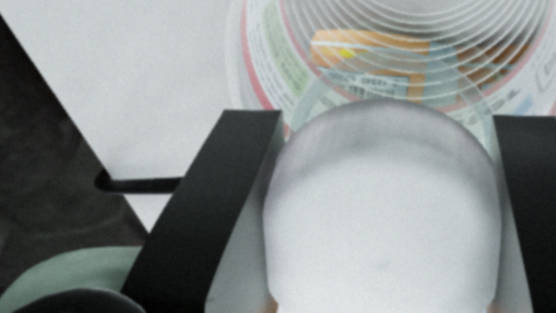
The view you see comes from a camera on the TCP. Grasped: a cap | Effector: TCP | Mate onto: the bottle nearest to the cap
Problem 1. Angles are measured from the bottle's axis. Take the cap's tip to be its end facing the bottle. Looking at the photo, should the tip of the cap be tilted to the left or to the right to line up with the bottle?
To the right.
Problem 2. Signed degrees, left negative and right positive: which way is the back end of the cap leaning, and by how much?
+2°
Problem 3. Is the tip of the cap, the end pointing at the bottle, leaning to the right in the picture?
No
